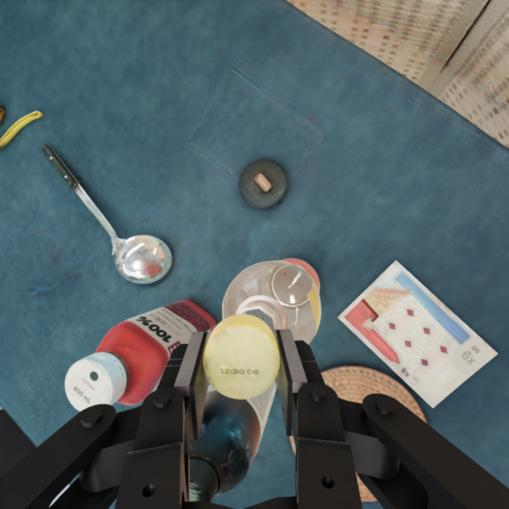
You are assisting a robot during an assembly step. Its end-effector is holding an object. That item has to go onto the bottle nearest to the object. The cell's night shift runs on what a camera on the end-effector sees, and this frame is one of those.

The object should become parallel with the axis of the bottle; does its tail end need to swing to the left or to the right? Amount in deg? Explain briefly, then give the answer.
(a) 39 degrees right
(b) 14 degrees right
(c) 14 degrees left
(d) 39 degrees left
Leading end at (242, 347)
10 mm back along its center line: (241, 355)
If it were straight, that would be at (236, 355)
The difference has a component of 5.7 px to the right
At about 2.36 px/mm, that's 5.7 / 2.36 = 2.4 mm
Its tail end leans asin(2.4 / 10) = 14° that way, so its leading end points to the left
So: c
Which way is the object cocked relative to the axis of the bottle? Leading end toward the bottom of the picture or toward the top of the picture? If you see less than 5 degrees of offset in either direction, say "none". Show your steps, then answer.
Leading end at (242, 347)
10 mm back along its center line: (241, 355)
If it were straight, that would be at (236, 355)
The difference has a component of 0.5 px toward the bottom of the picture
At about 2.42 px/mm, that's 0.5 / 2.42 = 0.2 mm
Its tail end leans asin(0.2 / 10) = 1° that way, so its leading end points toward the top of the picture
So: none
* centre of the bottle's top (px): (254, 329)
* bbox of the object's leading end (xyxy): [208, 313, 276, 381]
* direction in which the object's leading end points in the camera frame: [-0.03, -0.03, 1.00]
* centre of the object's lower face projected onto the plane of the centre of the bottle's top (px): (253, 332)
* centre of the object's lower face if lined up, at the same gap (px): (243, 343)
